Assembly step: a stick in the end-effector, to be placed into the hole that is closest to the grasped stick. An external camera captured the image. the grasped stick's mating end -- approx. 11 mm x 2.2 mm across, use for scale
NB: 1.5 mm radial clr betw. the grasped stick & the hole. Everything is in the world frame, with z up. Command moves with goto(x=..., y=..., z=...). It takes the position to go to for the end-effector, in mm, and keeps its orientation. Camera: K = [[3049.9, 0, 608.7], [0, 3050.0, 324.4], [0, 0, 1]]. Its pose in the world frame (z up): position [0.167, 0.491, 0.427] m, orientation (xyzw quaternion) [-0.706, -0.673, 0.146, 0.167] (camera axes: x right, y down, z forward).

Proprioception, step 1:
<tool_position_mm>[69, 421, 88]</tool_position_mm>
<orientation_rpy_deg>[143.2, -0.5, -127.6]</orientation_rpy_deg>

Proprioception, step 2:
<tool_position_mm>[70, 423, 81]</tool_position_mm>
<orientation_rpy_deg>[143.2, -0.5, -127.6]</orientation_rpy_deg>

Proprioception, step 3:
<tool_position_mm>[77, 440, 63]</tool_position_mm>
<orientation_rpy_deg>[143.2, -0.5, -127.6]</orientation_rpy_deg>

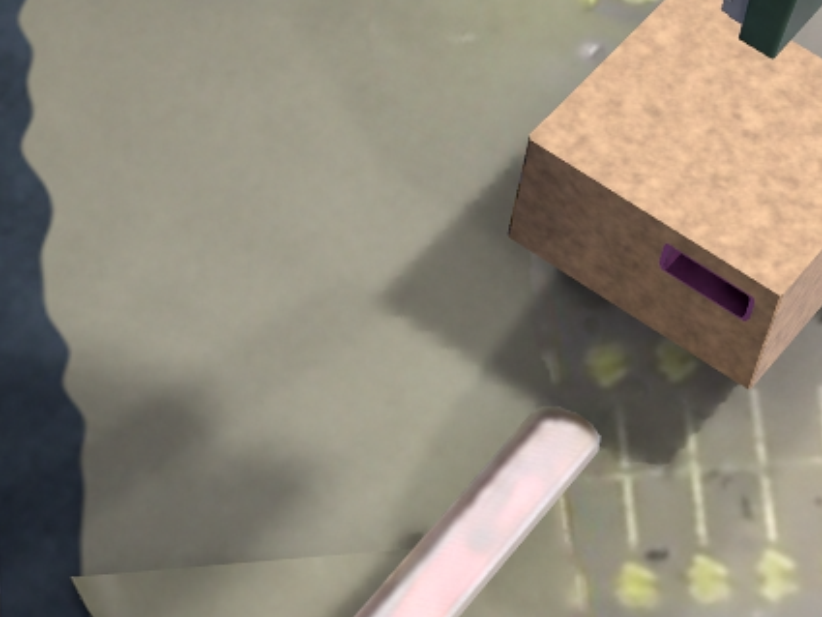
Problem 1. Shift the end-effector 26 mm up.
goto(x=77, y=440, z=89)
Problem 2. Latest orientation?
[143.2, -0.5, -127.6]
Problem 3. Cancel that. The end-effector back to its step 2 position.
goto(x=70, y=423, z=81)
